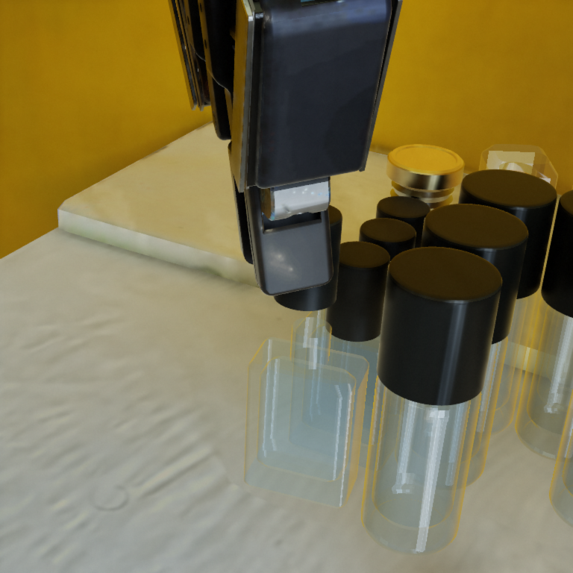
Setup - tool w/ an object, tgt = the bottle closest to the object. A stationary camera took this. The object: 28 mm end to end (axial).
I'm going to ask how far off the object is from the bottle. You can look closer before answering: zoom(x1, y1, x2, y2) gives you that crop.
zoom(260, 250, 360, 350)
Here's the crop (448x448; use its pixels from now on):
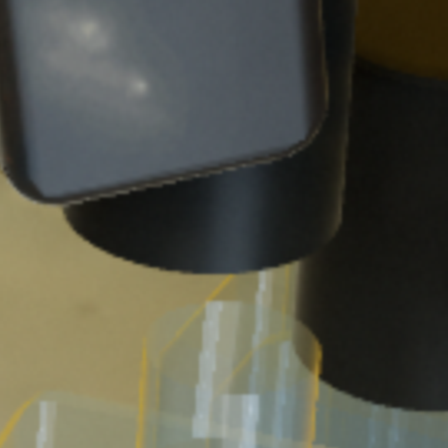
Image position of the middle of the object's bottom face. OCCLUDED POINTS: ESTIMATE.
x=200, y=206
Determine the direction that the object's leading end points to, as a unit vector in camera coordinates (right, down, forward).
[-0.05, 0.89, 0.45]
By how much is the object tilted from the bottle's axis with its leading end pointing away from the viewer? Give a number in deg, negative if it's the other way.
-2.1
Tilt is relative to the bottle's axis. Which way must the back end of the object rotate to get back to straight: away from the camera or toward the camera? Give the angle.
Toward the camera, 2.1°
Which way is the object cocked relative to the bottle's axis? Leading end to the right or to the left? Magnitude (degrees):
Right, 0.4°
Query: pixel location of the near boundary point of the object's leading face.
x=195, y=273
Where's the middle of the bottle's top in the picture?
x=231, y=347
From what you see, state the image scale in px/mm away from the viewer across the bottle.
7.5
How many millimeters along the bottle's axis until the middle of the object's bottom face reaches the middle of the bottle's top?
12.2 mm
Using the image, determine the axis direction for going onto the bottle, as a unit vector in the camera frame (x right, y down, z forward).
[-0.05, 0.87, 0.49]
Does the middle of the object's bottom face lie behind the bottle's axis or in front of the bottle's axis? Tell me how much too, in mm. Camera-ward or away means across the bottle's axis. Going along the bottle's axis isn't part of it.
In front, 2.0 mm
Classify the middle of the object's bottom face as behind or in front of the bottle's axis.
In front
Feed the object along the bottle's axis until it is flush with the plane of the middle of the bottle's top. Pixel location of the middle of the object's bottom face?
x=190, y=359
